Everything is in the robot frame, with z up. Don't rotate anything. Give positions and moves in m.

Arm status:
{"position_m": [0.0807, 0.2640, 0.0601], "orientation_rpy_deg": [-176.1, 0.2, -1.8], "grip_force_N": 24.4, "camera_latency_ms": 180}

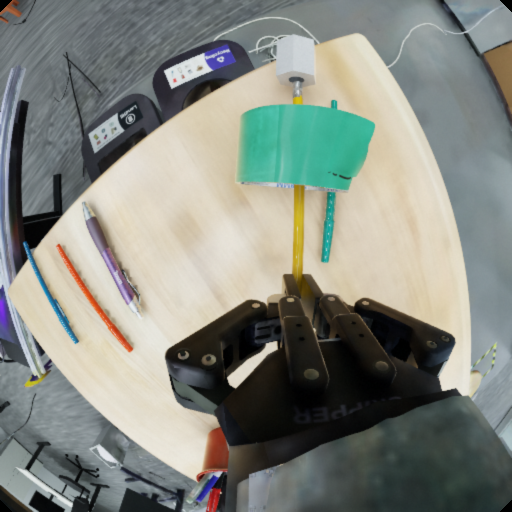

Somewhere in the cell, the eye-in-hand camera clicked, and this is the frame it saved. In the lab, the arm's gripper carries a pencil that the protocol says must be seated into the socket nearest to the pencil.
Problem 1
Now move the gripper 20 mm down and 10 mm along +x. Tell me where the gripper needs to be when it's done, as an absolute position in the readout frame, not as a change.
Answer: [0.0907, 0.2640, 0.0401]
